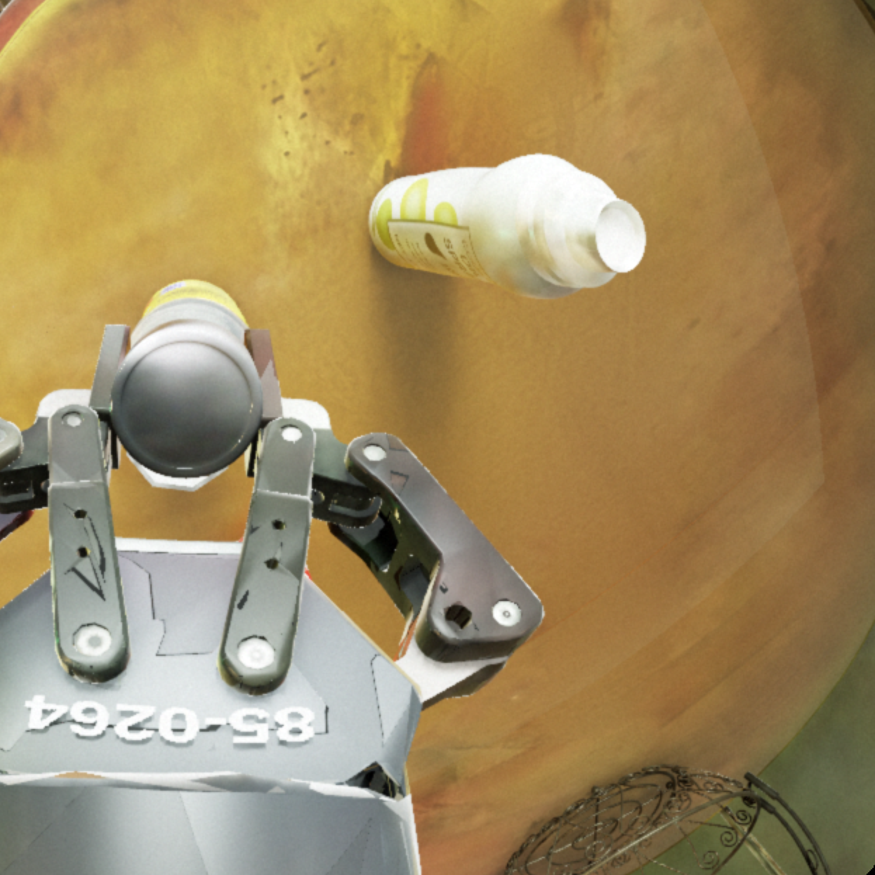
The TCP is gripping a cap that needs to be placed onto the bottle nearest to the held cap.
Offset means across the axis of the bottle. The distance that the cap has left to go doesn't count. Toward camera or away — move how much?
18.9 mm away from the camera.
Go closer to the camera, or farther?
Farther.
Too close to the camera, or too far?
Too close.
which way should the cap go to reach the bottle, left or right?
left
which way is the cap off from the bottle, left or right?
right
